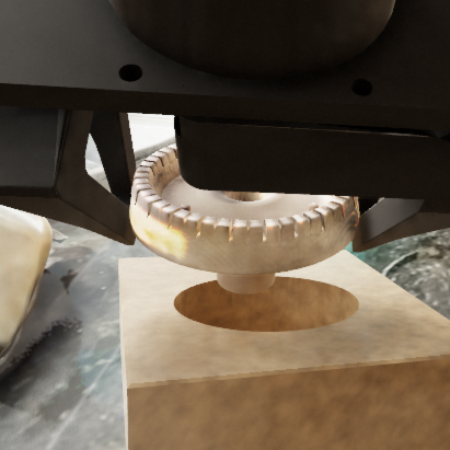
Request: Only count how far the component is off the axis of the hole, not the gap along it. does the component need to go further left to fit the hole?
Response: no

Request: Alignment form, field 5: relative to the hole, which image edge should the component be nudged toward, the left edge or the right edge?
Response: Right edge

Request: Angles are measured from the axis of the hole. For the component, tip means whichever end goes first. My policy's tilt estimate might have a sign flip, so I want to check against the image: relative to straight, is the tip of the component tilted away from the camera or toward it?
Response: The tip is tilted away from the camera.

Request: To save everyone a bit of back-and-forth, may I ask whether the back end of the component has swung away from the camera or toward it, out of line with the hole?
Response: Toward
